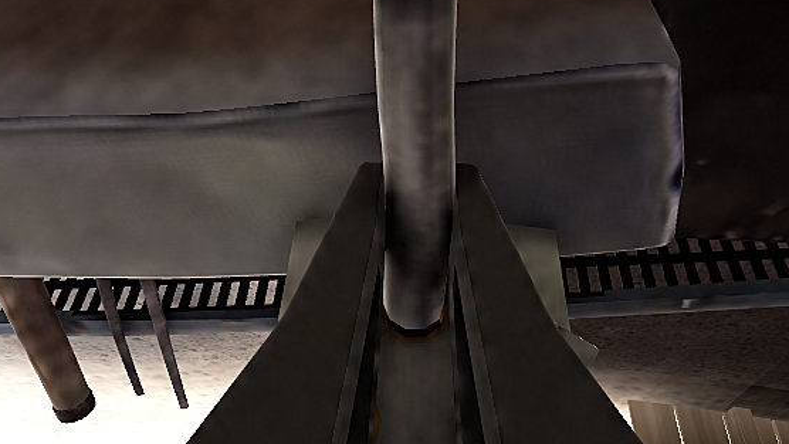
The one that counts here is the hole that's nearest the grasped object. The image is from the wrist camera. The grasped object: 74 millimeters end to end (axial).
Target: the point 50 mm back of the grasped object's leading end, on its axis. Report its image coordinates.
[419, 133]
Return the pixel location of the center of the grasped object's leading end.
[413, 305]
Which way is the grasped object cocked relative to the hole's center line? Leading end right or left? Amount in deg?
right, 0.3°
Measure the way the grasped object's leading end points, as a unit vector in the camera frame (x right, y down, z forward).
[-0.02, 0.61, 0.80]
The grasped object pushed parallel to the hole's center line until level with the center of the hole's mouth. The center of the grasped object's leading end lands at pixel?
[413, 311]
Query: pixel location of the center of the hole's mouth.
[413, 308]
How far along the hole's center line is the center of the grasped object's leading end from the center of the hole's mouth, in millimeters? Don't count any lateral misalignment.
Hard to tell when looking along the axis: about 0 to 9 mm. A side view would settle it.
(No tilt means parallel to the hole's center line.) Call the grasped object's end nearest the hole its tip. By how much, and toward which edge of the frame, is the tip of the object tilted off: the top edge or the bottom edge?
10.1° toward the bottom edge
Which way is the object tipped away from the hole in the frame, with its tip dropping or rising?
dropping
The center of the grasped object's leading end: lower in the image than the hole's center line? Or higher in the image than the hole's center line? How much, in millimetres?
lower, 0.5 mm
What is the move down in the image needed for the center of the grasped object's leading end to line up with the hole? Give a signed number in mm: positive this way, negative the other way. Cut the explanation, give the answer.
-0.5
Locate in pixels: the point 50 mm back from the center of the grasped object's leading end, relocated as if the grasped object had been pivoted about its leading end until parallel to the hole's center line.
[421, 192]
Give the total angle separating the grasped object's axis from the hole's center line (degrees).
10.1°
